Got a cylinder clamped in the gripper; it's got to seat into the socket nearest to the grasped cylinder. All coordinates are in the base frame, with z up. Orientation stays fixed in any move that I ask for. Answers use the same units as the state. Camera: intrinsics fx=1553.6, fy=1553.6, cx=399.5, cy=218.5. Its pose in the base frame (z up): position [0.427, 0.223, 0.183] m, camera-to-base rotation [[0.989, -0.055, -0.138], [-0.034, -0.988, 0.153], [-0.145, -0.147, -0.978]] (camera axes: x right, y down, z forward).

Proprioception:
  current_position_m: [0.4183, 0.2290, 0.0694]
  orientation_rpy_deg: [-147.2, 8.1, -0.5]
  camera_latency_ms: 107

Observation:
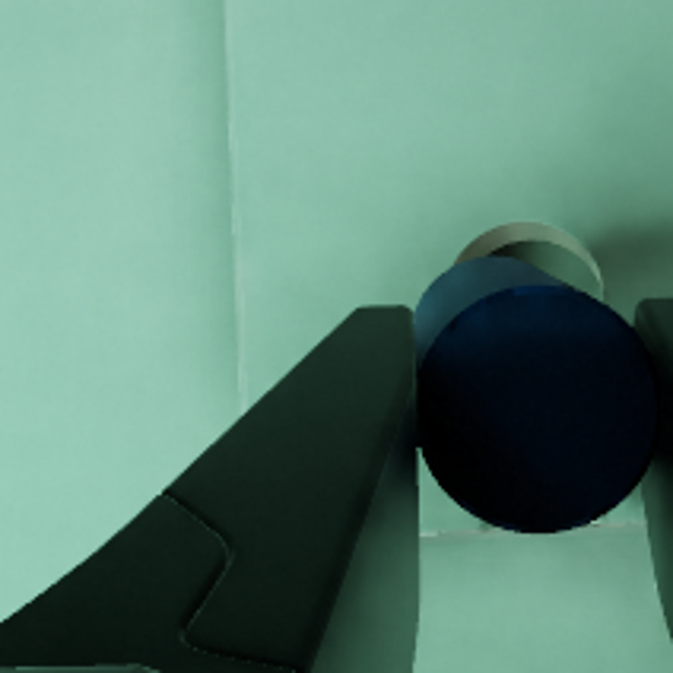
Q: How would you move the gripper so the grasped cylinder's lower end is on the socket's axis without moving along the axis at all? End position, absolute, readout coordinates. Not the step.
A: [0.4205, 0.2339, 0.0694]
